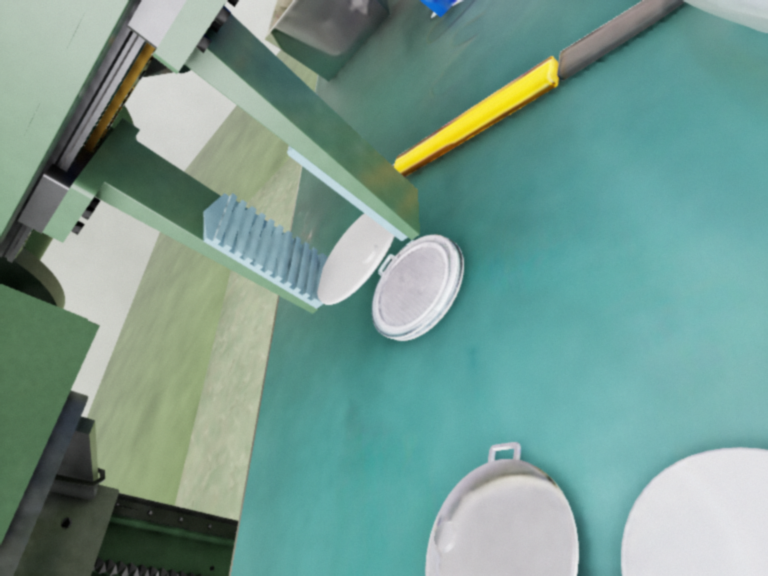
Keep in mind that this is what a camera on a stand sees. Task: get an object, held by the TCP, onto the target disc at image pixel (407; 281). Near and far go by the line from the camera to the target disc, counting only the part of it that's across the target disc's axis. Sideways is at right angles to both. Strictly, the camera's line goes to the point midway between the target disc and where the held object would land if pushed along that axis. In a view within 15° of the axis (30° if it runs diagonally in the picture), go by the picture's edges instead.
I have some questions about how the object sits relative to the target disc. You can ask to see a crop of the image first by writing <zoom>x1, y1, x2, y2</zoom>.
<zoom>270, 130, 510, 370</zoom>
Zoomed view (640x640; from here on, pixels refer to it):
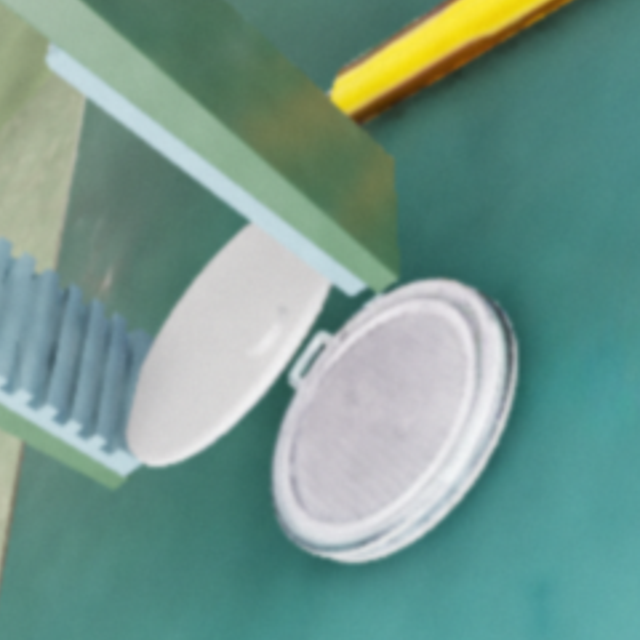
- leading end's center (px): x=241, y=316
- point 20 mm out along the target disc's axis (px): x=260, y=333
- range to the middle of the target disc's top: 18.8 cm
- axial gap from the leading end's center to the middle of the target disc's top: 21.7 mm
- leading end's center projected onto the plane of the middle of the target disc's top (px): x=355, y=391
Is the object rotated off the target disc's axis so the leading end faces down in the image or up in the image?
down
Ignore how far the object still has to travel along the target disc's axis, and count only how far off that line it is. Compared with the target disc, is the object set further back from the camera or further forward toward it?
Further back
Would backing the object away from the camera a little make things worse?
Yes
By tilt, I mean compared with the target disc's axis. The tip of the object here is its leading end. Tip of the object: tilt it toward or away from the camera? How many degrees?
Away, 7°
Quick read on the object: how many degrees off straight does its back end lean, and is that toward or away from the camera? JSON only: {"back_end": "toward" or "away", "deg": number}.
{"back_end": "away", "deg": 7}
